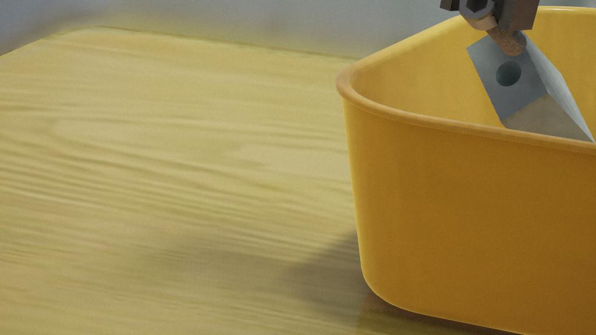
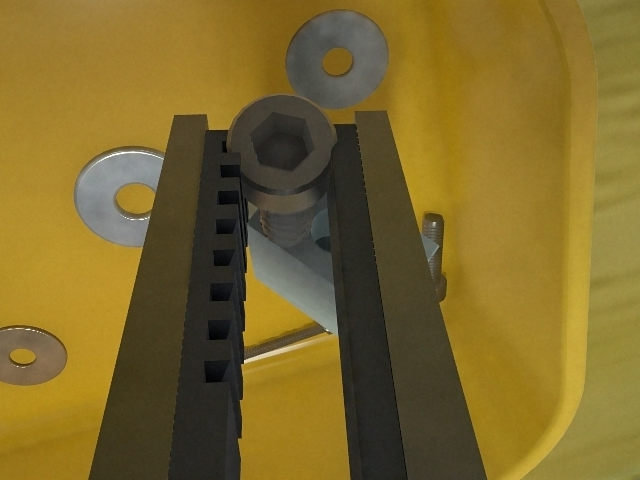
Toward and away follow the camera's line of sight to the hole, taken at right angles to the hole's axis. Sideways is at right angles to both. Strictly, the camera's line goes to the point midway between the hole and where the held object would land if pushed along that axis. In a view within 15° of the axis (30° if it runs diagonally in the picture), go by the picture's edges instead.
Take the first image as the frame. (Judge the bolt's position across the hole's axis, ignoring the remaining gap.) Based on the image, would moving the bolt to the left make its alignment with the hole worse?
No
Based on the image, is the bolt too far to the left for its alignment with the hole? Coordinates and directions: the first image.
No
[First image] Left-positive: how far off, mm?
-7.0 mm
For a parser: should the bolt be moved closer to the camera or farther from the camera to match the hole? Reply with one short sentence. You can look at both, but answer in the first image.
It should be moved farther from the camera.
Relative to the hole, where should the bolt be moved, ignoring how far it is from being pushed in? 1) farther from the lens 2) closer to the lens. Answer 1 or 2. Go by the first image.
1
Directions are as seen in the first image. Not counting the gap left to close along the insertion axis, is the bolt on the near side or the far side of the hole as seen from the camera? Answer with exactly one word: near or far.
near
